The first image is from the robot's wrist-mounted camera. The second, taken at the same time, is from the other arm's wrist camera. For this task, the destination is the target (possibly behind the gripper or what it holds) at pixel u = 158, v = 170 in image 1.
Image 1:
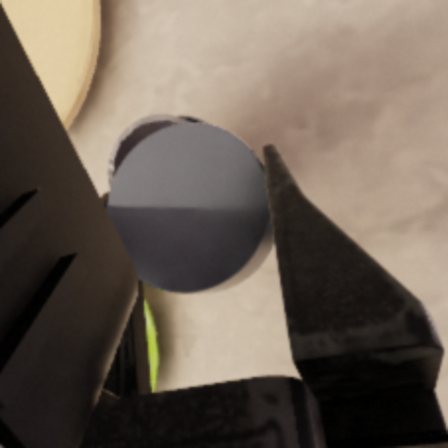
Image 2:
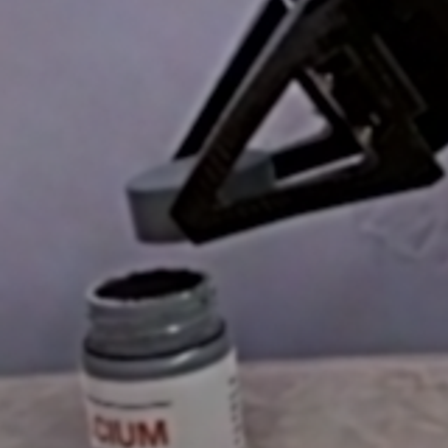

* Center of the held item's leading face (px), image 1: (202, 215)
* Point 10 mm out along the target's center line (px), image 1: (147, 165)
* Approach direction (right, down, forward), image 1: [0.27, 0.00, 0.96]
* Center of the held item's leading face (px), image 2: (207, 219)
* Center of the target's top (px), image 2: (148, 284)
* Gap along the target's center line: 14.7 mm
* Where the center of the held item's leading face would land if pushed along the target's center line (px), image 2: (210, 262)
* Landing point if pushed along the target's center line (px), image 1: (213, 217)
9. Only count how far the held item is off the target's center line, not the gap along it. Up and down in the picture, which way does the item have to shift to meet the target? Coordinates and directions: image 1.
Up
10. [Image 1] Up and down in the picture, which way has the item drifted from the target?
Down
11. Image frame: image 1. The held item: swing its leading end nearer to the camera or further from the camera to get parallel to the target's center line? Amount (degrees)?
Further, 4.0 deg
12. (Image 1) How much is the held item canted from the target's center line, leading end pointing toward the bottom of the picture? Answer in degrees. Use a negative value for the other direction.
5.4
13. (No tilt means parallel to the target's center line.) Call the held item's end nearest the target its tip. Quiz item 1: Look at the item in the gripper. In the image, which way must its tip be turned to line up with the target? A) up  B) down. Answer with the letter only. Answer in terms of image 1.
A
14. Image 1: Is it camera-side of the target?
Yes.
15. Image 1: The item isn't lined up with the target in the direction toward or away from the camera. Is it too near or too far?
Too near
